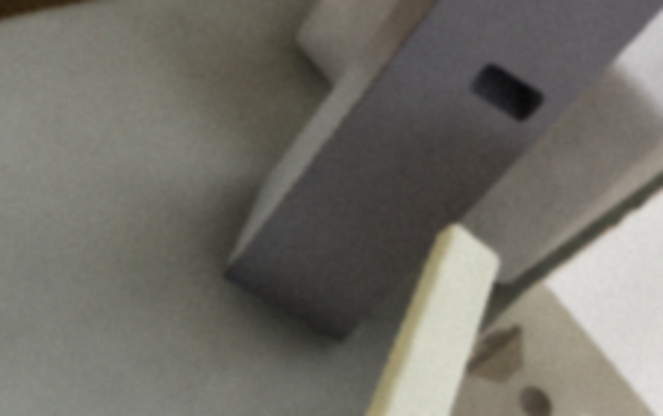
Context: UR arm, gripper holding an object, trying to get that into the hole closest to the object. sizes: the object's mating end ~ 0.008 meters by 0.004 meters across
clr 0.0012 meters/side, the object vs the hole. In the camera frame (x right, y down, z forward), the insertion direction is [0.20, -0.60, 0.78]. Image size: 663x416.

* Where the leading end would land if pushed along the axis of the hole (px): [501, 96]
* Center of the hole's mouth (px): [506, 92]
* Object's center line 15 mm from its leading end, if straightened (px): [450, 335]
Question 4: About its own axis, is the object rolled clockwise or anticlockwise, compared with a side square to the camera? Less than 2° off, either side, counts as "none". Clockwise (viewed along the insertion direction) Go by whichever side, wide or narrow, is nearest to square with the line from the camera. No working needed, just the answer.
Clockwise
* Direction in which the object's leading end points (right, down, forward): [0.30, -0.61, 0.73]
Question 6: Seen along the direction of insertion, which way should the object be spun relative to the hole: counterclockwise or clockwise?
It should be spun counterclockwise.
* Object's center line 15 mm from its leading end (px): [436, 336]
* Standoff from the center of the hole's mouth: 31.5 mm
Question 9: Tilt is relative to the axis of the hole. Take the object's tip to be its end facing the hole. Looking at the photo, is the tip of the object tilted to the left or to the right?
To the right.
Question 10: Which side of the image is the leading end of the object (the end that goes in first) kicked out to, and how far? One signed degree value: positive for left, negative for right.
-6°
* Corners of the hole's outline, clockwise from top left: [489, 60], [548, 97], [523, 123], [466, 88]
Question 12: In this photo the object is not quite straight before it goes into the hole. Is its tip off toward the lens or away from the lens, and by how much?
Toward the lens, 3°
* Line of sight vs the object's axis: 48°
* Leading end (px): [470, 244]
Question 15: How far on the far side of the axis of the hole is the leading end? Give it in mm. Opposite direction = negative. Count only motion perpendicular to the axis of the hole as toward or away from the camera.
0.9
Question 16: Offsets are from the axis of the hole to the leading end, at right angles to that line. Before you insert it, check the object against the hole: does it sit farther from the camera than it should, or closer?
Farther
